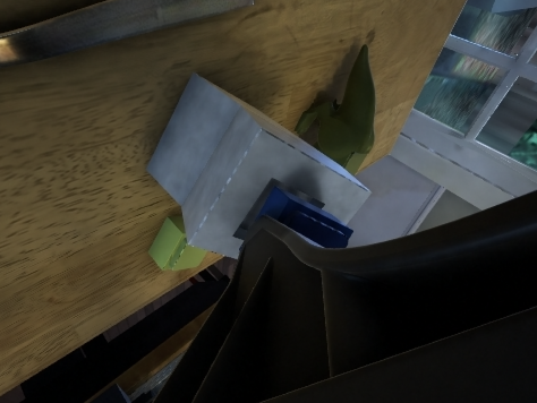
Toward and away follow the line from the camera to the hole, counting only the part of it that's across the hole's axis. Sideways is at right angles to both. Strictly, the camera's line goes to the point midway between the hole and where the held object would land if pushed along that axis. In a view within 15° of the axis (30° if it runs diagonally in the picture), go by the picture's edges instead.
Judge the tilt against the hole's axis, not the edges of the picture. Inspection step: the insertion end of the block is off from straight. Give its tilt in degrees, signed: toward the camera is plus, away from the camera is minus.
-13°

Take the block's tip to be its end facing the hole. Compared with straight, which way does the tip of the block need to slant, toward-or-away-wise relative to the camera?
Toward the camera
